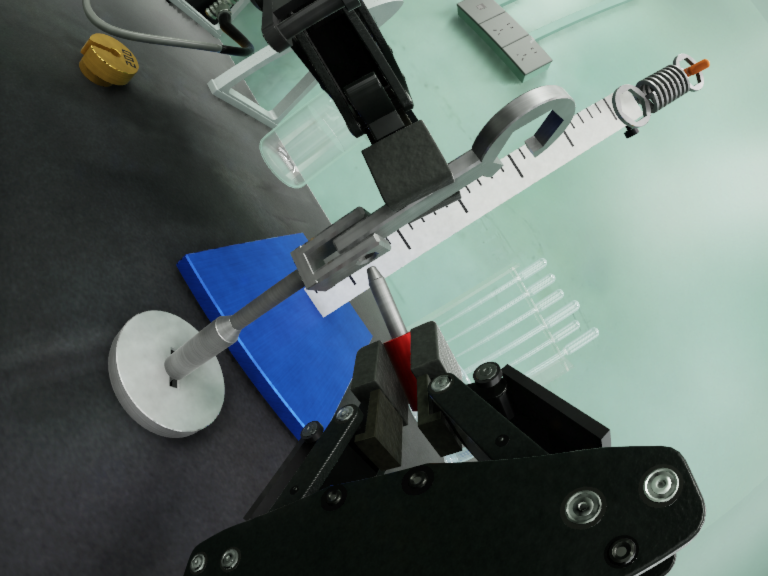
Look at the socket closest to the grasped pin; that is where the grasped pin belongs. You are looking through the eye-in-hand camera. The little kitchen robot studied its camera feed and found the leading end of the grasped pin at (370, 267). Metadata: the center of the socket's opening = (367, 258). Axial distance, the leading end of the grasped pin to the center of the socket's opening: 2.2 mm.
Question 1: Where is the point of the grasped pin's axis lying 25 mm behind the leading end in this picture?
(404, 346)

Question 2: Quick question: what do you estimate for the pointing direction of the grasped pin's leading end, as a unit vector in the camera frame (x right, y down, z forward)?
[-0.39, -0.91, 0.12]

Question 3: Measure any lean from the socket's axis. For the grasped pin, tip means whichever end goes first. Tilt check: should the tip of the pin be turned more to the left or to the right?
left

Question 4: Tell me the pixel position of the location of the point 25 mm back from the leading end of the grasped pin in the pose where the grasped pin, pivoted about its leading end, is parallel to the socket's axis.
(410, 343)

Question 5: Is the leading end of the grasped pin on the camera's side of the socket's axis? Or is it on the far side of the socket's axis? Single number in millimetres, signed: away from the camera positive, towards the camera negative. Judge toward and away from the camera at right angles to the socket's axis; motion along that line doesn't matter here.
+2.5

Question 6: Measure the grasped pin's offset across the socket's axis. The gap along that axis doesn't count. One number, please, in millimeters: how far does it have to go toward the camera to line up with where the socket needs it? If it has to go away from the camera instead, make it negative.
+2.5 mm

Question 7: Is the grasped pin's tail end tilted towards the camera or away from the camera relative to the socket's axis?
Away
